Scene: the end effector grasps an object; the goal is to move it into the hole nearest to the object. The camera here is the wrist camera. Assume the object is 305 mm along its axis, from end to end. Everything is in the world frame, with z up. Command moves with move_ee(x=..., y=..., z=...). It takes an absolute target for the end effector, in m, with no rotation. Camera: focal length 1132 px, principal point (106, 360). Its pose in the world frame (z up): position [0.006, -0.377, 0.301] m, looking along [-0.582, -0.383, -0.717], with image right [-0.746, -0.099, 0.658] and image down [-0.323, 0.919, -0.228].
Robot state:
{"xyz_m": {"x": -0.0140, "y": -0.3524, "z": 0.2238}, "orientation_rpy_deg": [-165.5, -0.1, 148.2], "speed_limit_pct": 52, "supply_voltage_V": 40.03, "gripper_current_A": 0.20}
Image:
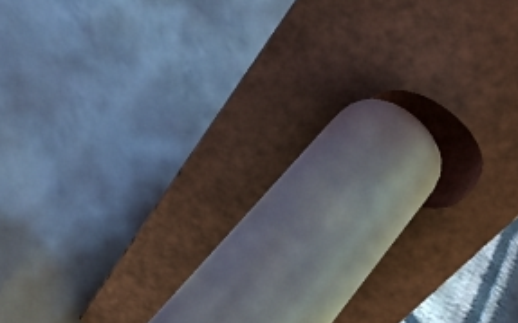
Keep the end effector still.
move_ee(x=-0.0140, y=-0.3524, z=0.2238)

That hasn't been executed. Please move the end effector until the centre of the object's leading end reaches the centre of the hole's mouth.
move_ee(x=-0.0171, y=-0.3522, z=0.2233)
